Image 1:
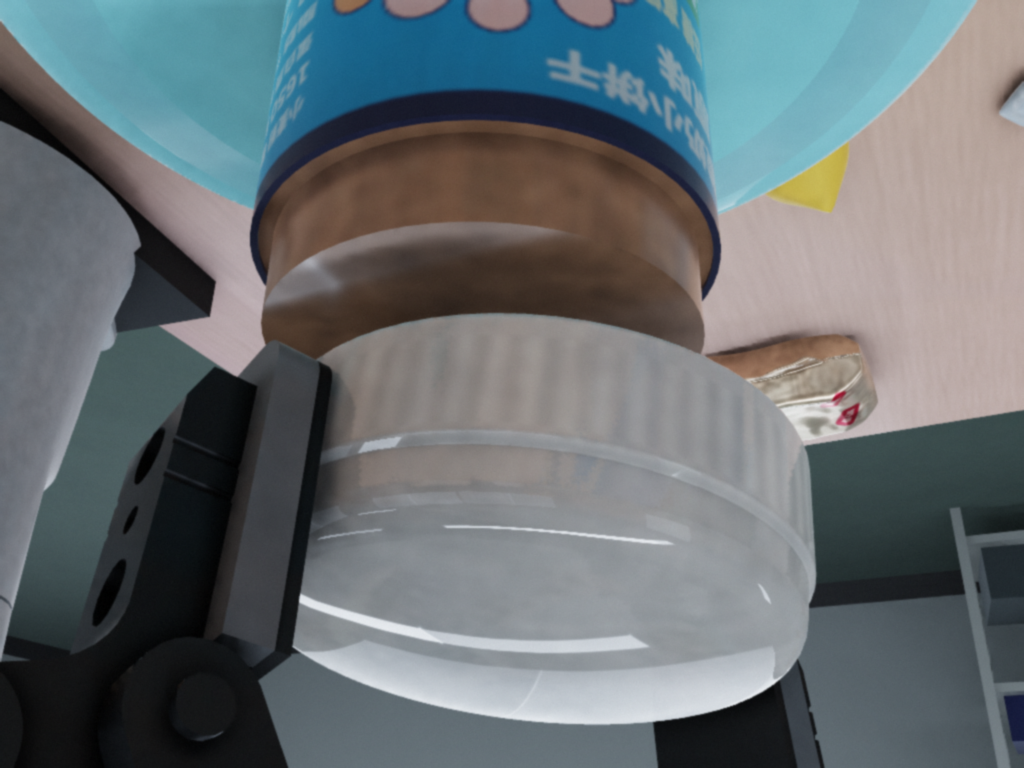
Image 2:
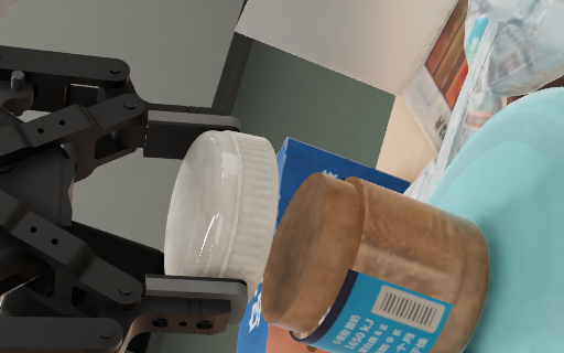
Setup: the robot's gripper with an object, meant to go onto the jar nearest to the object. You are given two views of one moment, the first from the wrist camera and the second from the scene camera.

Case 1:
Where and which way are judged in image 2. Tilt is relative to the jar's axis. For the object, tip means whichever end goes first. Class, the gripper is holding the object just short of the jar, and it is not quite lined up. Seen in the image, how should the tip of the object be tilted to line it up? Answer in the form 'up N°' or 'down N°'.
down 9°
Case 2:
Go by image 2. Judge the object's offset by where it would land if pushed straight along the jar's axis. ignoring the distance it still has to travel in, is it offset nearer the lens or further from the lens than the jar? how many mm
further from the lens, 7.5 mm
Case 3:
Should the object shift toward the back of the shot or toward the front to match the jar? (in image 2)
Toward the front
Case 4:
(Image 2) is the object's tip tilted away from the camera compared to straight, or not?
yes
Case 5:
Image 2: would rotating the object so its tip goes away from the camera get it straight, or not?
no
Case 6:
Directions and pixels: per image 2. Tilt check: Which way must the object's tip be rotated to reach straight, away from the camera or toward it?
The tip must be rotated 4° toward the camera.
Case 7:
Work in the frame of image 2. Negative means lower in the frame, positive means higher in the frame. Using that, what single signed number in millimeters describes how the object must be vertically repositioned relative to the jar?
-2.0 mm
